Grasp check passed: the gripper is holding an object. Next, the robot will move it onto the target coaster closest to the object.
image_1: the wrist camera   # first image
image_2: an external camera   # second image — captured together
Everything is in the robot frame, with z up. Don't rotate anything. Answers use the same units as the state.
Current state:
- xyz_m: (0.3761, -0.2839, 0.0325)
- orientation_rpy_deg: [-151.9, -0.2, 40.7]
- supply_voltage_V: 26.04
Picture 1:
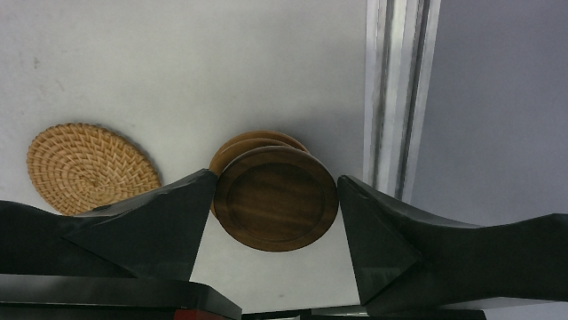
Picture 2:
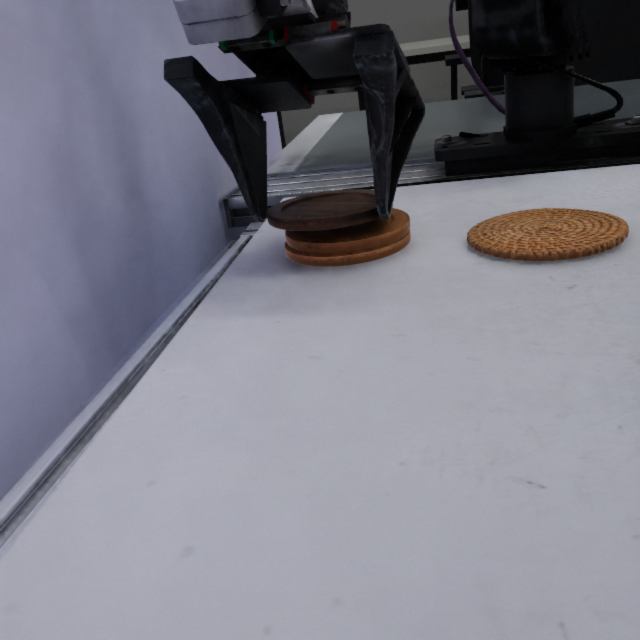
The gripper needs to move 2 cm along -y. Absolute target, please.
(0.3761, -0.3039, 0.0325)
